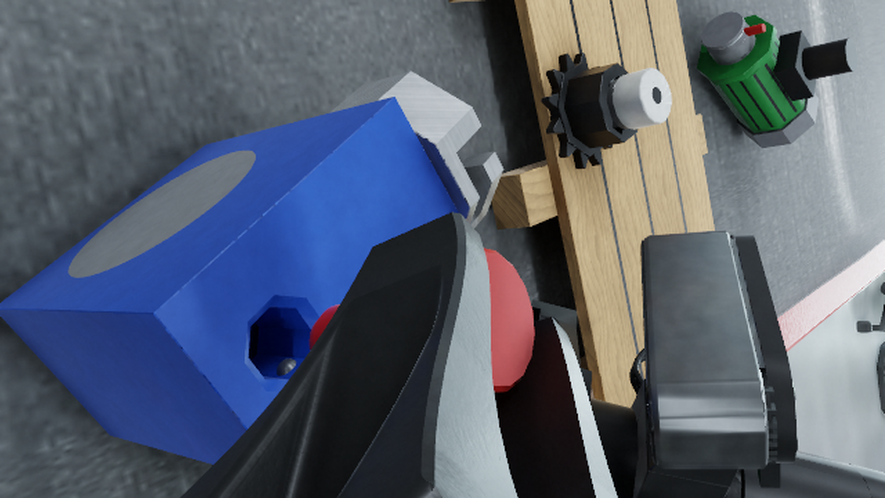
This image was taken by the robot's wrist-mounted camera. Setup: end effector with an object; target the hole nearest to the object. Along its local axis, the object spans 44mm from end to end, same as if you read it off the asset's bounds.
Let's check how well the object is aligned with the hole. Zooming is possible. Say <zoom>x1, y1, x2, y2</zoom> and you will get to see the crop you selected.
<zoom>140, 68, 570, 498</zoom>
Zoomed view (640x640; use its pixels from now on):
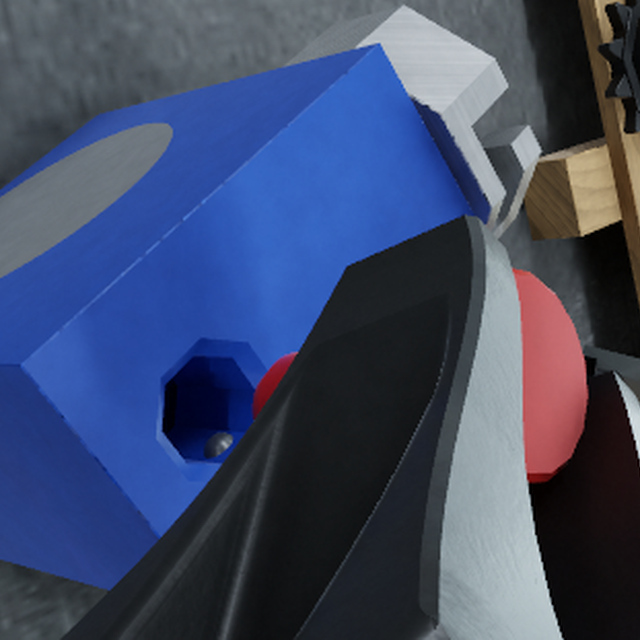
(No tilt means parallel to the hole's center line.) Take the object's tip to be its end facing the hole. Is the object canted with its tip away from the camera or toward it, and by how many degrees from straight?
Tip toward the camera, 5°
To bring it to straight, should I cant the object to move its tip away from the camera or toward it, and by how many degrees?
Tip away from the camera, 5°
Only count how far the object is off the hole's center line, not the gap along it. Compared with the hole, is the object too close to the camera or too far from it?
Too close
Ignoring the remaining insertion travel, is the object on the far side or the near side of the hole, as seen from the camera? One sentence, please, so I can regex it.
It is on the near side.
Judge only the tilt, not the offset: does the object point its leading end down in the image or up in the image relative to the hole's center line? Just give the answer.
Down
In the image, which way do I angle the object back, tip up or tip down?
Tip up
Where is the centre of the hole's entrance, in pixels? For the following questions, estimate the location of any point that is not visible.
[219, 410]
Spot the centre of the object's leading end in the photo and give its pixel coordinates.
[283, 411]
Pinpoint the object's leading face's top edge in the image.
[282, 364]
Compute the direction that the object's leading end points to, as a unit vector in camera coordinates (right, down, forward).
[-0.77, 0.18, 0.61]
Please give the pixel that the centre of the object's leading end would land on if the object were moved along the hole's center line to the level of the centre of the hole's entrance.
[207, 407]
